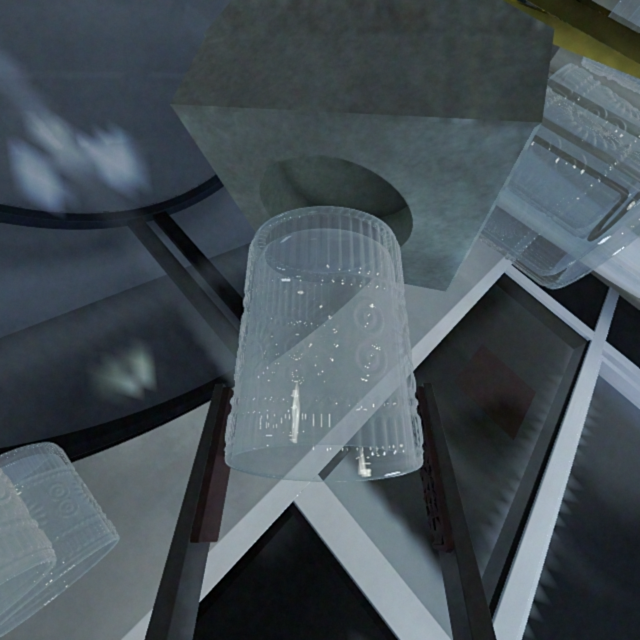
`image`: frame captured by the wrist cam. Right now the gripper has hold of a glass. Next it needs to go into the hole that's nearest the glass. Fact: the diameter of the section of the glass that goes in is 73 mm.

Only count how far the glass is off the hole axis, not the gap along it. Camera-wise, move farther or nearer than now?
Nearer

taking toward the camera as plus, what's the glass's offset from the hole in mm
-8 mm

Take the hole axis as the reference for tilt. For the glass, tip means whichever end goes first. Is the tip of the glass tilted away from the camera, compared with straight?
Yes

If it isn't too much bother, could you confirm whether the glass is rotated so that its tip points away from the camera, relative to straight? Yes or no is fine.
Yes

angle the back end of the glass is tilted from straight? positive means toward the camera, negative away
+3°

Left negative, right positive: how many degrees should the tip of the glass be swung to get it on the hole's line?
16°

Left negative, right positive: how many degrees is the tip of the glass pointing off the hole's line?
-16°
